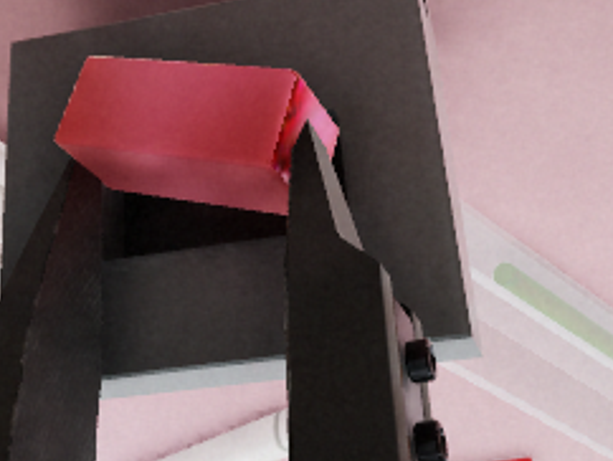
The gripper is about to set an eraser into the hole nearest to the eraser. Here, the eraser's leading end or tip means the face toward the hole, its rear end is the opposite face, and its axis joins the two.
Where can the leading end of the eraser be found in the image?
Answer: [221, 161]
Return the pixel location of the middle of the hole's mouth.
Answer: [217, 185]
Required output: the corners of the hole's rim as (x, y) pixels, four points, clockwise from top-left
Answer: [97, 148], [337, 108], [350, 226], [96, 262]
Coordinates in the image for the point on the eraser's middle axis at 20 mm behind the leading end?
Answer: [167, 106]
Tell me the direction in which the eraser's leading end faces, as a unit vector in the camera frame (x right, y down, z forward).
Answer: [0.37, 0.50, 0.78]
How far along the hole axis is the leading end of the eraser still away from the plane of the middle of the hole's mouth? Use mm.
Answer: 6.7 mm
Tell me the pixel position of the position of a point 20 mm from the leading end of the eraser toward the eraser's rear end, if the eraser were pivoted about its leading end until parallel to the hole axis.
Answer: [181, 121]
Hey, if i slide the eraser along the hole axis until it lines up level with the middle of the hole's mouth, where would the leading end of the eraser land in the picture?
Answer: [233, 172]
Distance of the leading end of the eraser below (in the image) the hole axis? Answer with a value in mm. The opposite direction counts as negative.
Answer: -2.0
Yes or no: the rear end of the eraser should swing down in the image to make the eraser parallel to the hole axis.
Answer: yes
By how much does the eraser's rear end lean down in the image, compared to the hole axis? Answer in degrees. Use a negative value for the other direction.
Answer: -8
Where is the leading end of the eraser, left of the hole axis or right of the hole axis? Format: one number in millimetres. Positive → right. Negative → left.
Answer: 2.9
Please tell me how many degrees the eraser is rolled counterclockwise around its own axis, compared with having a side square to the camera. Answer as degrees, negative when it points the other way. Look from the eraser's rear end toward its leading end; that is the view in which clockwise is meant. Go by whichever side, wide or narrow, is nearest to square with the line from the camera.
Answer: 32
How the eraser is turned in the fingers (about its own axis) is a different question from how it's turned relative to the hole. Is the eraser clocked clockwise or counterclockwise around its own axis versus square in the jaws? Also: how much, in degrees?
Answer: clockwise, 20 deg
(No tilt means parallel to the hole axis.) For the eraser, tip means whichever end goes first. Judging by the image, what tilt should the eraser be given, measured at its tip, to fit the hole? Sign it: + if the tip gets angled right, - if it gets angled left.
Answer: -7°
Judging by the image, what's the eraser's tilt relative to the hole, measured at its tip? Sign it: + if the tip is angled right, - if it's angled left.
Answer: 7°
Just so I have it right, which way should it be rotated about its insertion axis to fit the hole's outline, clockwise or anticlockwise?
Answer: Anticlockwise
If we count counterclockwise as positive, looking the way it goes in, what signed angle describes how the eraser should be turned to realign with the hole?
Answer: 19°
